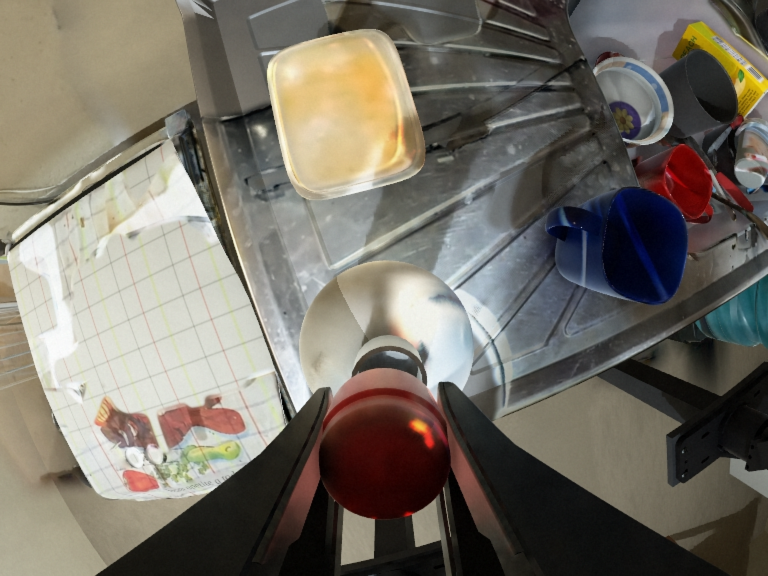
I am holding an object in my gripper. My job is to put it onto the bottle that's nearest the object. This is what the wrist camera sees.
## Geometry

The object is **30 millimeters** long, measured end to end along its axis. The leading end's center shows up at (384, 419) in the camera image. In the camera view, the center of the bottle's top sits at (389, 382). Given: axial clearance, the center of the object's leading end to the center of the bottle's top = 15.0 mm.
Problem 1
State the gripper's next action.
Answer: Swing the object's back end 4.3° further from the camera, pivoting on its leading end. Move the object 0.0018 m to the right and 0.0051 m nearer to the camera. Then slide it straight on.
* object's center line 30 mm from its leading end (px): (384, 470)
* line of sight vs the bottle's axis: 18.0°
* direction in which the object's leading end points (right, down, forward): [-0.01, 0.01, 1.00]
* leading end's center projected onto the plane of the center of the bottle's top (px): (383, 399)
